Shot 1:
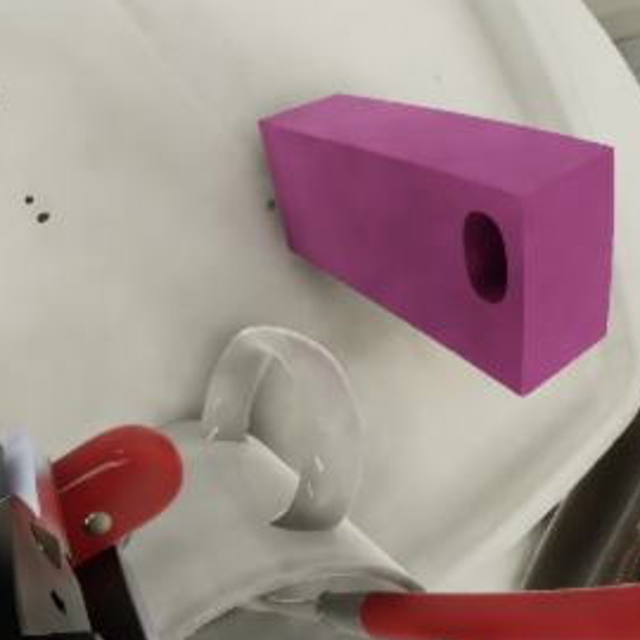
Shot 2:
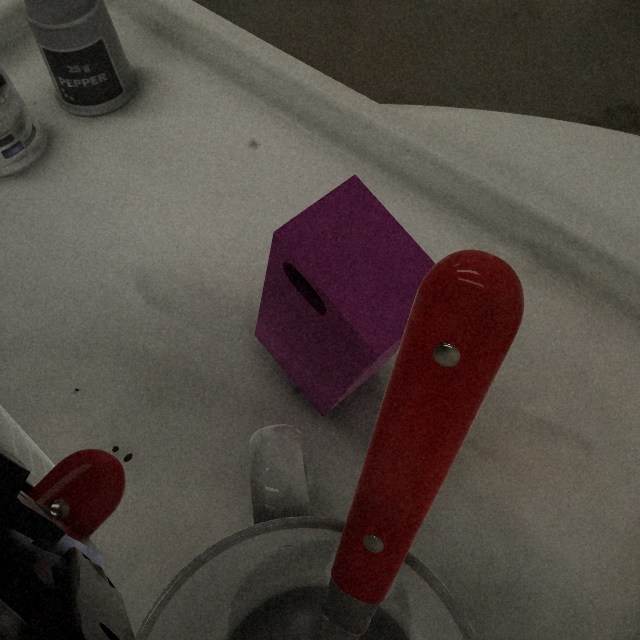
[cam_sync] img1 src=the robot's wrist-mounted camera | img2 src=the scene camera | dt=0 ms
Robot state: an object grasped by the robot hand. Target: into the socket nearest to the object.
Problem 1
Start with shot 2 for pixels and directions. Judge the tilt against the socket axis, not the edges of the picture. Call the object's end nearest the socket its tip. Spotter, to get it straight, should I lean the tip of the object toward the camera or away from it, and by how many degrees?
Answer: Toward the camera, 5°
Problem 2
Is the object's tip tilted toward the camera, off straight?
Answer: No.
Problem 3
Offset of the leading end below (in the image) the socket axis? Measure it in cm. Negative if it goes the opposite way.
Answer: 0.55
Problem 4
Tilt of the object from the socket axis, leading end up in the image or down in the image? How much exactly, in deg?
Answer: up, 8°
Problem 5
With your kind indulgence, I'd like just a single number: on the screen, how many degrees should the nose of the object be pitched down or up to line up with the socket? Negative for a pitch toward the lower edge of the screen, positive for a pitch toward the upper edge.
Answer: -8°
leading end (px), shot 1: [175, 445]
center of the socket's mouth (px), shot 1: [485, 258]
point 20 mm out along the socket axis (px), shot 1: [407, 300]
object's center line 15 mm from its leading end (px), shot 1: [97, 496]
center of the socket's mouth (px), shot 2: [304, 288]
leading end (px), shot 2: [116, 457]
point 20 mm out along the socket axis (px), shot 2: [249, 330]
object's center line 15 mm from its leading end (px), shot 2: [69, 504]
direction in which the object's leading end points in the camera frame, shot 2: [0.64, -0.68, 0.37]
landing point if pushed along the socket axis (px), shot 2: [317, 303]
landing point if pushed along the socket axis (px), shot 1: [487, 284]
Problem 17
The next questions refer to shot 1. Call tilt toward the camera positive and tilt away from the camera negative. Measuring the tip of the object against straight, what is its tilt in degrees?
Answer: +3°
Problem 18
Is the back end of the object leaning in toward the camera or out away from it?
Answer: away
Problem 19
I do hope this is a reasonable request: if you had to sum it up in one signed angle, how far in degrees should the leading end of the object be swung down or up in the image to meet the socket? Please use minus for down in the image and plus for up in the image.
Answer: -9°
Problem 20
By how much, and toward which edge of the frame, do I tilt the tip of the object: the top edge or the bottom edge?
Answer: 9° toward the bottom edge
